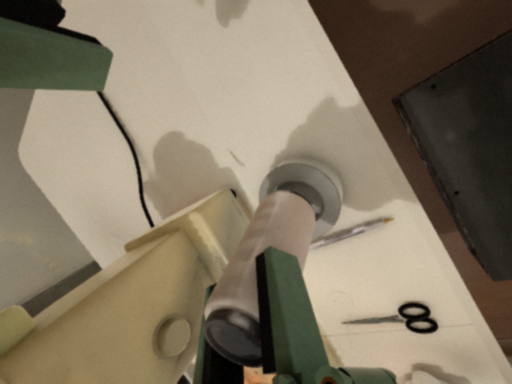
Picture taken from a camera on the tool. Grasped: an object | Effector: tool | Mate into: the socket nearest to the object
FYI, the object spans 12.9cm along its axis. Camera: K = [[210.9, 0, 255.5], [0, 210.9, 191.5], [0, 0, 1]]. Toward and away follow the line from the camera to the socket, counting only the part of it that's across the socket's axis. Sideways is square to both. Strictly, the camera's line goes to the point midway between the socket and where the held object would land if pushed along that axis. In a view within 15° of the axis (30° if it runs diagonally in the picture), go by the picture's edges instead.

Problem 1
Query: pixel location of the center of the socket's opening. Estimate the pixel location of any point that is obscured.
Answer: (296, 203)
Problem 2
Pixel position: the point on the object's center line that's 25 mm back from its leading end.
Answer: (281, 225)
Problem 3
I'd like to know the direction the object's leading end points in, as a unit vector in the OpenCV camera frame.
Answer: [0.32, -0.41, 0.85]
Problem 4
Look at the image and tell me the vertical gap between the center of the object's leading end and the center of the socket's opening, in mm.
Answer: 24.1
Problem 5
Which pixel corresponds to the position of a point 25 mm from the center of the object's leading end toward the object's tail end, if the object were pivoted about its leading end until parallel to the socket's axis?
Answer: (279, 224)
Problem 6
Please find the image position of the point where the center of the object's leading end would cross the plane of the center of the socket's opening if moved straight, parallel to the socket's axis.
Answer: (292, 202)
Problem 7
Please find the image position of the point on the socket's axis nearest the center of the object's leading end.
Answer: (291, 213)
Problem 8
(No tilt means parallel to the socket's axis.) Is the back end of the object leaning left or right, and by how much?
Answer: Right, 4.9°
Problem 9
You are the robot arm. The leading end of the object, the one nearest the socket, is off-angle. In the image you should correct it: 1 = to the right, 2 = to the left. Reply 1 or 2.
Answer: 1
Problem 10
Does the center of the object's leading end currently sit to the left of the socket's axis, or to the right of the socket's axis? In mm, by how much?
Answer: 4.1 mm left
